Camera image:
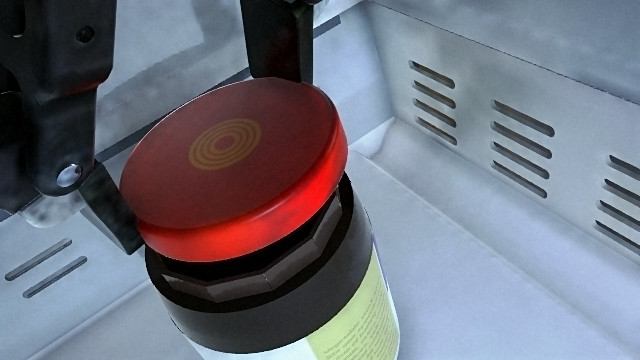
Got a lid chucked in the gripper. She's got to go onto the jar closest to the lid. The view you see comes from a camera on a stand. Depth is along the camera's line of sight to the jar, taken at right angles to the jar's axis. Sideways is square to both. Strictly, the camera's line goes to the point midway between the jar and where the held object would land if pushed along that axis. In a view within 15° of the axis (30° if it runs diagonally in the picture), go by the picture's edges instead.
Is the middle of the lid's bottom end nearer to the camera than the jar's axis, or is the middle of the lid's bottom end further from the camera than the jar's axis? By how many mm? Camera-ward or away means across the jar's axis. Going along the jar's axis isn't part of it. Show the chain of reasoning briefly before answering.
Leading end at (239, 171), jar at (238, 198)
Gap along the axis ≈ 4.5 mm
Pushed straight on, it lands at (245, 182)
Its miss has a component of 11.5 px further from the camera
Scale that way ≈ 2.24 px/mm
Offset = 11.5 / 2.24 = 5.1 mm
Final answer: further, 5.1 mm
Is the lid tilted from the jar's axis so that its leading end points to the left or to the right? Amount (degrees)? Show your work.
Leading end at (239, 171)
10 mm back along its center line: (226, 145)
If it were straight, that would be at (226, 145)
The difference has a component of 0.7 px to the left
At about 3.69 px/mm, that's 0.7 / 3.69 = 0.2 mm
Its top leans asin(0.2 / 10) = 1° that way, so its leading end points to the right
Final answer: right, 1 degree
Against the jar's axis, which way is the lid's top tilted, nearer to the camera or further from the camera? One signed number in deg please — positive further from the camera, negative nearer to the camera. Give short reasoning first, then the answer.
If it were straight, the lid would be seen about 52° from end-on
It's seen about 53° from end-on
Its top leans 53 - 52 = 1° further from the camera, so its leading end points nearer to the camera
Final answer: 1
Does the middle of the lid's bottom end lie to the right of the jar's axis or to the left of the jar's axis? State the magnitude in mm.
right, 3.9 mm
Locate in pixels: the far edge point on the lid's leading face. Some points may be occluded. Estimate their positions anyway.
(212, 120)
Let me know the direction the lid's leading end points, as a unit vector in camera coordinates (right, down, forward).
[0.27, 0.70, 0.66]
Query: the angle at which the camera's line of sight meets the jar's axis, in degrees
49 degrees
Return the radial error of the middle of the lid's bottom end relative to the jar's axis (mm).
6.5 mm
